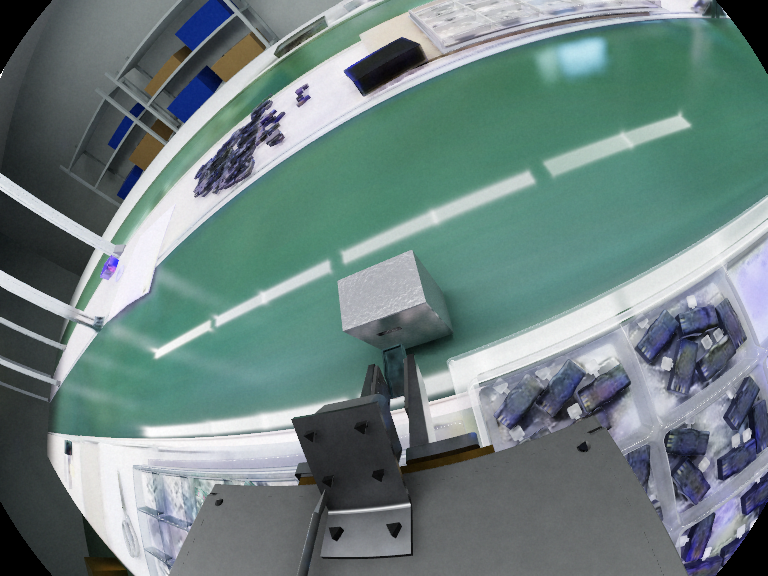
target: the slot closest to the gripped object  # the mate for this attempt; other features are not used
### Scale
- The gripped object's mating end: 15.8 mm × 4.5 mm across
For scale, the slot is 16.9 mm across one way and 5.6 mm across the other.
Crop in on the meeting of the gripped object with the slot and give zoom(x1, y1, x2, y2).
zoom(330, 300, 440, 410)
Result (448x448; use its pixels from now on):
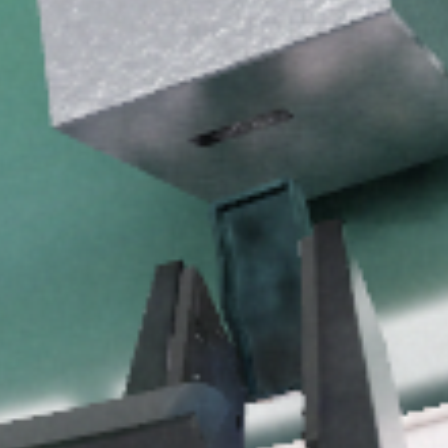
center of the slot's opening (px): (241, 128)
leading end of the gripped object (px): (255, 192)
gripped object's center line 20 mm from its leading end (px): (279, 312)
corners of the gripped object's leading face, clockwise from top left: (206, 203), (291, 174), (303, 180), (220, 209)
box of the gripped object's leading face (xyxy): [206, 174, 303, 209]
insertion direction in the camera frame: [-0.16, -0.86, 0.49]
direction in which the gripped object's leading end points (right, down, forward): [-0.17, -0.85, 0.50]
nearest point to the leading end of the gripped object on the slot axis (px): (252, 189)
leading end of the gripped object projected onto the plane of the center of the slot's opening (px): (243, 131)
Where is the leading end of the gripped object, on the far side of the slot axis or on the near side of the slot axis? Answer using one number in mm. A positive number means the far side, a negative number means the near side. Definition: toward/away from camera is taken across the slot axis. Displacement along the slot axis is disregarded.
+1.7
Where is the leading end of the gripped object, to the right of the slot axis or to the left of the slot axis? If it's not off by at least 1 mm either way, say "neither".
neither
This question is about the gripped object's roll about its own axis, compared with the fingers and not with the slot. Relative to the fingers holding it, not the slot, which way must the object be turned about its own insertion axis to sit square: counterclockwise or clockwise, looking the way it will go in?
Clockwise
